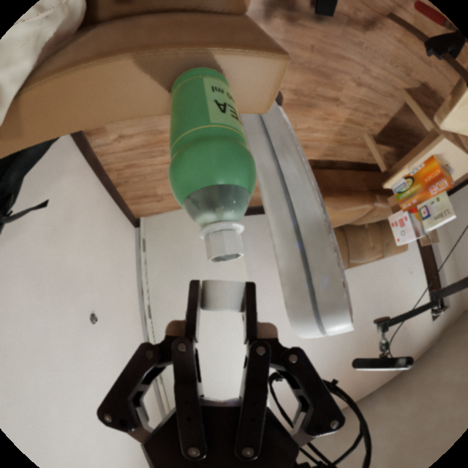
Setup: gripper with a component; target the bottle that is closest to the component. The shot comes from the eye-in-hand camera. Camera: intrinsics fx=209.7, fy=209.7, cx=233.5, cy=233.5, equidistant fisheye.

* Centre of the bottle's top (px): (226, 258)
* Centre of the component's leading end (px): (224, 282)
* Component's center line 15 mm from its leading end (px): (223, 305)
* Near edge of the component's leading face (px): (223, 280)
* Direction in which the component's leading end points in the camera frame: [0.04, -0.94, 0.33]
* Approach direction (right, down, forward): [-0.16, -0.94, 0.31]
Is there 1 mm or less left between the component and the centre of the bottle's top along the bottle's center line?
No
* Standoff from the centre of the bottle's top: 16.2 mm
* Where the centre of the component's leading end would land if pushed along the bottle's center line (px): (220, 259)
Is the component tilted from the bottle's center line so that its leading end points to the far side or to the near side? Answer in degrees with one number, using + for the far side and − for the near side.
+0.6
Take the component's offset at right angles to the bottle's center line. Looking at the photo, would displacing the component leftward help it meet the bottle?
No
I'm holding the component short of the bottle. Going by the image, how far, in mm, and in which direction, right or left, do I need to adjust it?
3.6 mm, right
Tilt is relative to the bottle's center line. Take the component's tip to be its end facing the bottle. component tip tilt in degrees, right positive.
11.9
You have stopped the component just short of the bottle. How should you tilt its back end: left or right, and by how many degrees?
Right, 11.9°
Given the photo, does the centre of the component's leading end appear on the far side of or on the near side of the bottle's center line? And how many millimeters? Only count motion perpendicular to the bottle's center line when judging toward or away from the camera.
Can't tell exactly from this view: somewhere between 5.0 mm to the near side and 9.0 mm to the far side. A closer look or another angle would help.
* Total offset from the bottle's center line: 4.0 mm
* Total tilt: 11.9°
